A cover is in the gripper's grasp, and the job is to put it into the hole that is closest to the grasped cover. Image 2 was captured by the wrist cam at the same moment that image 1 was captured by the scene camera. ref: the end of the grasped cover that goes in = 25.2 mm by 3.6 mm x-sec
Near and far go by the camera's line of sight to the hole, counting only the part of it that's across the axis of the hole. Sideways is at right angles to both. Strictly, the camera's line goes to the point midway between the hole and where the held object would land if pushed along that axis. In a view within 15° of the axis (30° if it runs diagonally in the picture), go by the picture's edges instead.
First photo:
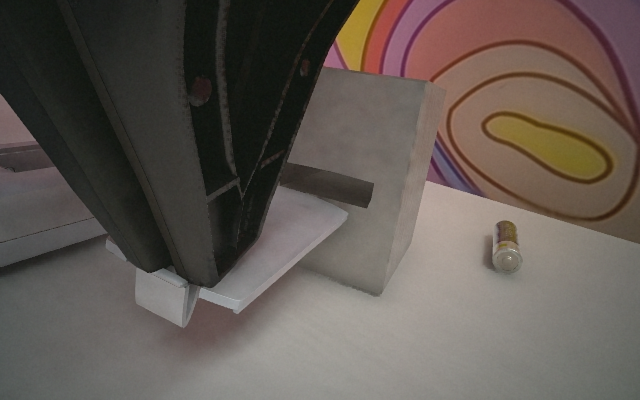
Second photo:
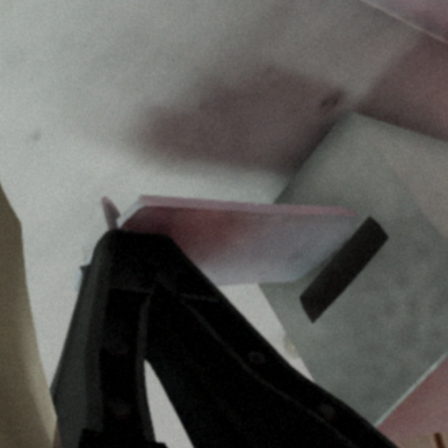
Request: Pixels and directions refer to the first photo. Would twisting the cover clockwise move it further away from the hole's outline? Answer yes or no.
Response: Yes
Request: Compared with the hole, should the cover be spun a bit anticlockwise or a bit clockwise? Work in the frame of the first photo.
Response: anticlockwise
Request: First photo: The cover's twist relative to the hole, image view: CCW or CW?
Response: CW
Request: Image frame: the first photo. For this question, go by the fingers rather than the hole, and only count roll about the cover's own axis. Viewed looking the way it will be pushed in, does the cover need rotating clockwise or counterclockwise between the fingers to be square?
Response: counterclockwise
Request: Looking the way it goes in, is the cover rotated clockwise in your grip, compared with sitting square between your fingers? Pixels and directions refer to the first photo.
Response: Yes
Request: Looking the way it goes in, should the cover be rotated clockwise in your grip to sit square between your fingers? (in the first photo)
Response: No
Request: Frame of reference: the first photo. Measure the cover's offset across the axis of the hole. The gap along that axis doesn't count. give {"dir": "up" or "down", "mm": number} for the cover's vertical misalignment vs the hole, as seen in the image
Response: {"dir": "down", "mm": 2.8}
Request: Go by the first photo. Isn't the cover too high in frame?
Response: No
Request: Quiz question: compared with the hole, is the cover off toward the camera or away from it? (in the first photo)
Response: Away from it
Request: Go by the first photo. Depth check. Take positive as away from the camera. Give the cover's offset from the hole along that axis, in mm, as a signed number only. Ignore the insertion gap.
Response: +5.0
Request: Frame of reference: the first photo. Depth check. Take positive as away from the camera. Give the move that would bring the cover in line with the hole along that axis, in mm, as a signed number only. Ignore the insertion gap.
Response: -5.0
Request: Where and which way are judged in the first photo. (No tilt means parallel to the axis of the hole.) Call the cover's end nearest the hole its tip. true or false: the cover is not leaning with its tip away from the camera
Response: false
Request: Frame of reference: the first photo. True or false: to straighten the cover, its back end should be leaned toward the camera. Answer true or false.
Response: false
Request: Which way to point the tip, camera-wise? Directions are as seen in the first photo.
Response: Toward the camera.
